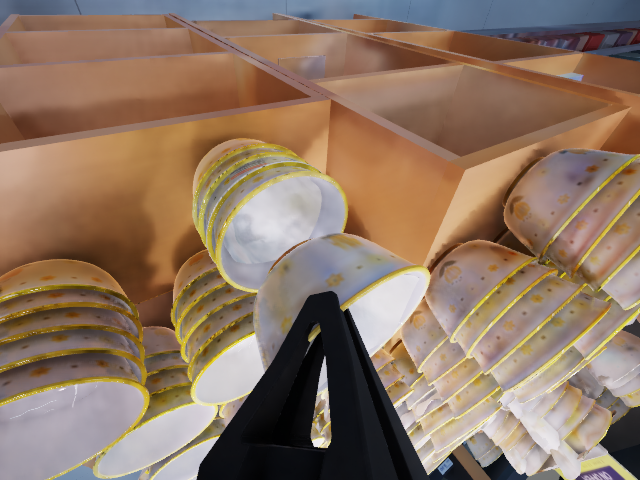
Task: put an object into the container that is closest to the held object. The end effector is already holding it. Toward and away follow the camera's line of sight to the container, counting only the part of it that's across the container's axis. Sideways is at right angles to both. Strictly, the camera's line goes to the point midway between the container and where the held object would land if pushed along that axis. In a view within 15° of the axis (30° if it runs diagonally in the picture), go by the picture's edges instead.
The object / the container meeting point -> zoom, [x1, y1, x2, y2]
[80, 130, 370, 420]
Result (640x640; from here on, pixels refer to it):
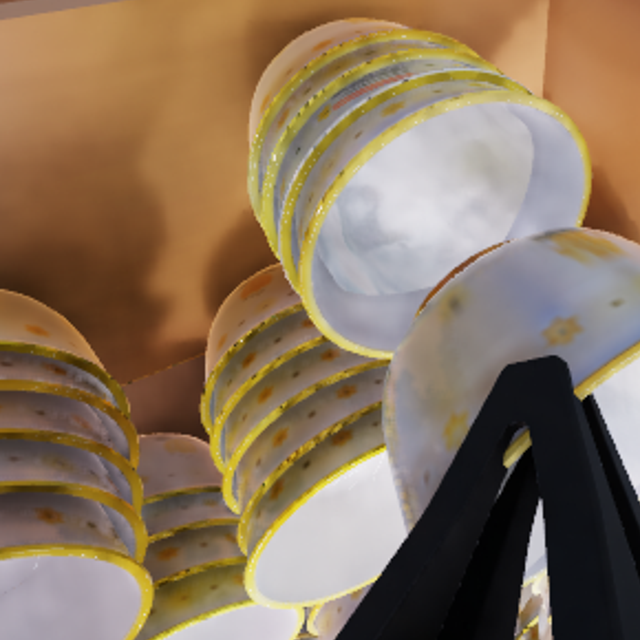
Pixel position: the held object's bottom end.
(487, 308)
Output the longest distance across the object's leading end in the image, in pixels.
185
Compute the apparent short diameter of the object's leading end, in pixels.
97
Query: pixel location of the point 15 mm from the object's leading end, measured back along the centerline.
(512, 339)
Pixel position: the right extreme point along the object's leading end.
(558, 251)
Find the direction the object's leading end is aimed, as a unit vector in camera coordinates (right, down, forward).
[-0.57, -0.61, 0.55]
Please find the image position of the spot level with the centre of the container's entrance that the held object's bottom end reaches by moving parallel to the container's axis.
(440, 247)
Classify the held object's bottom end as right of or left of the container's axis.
left
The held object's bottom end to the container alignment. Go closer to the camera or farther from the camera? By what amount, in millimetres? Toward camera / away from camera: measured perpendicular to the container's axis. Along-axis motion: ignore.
5.1 mm farther
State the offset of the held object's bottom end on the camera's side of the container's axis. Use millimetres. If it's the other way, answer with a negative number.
5.1
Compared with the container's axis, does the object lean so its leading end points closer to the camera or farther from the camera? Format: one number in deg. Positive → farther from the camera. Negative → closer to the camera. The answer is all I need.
-3
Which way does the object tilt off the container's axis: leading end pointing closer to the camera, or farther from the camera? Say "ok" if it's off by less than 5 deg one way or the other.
ok
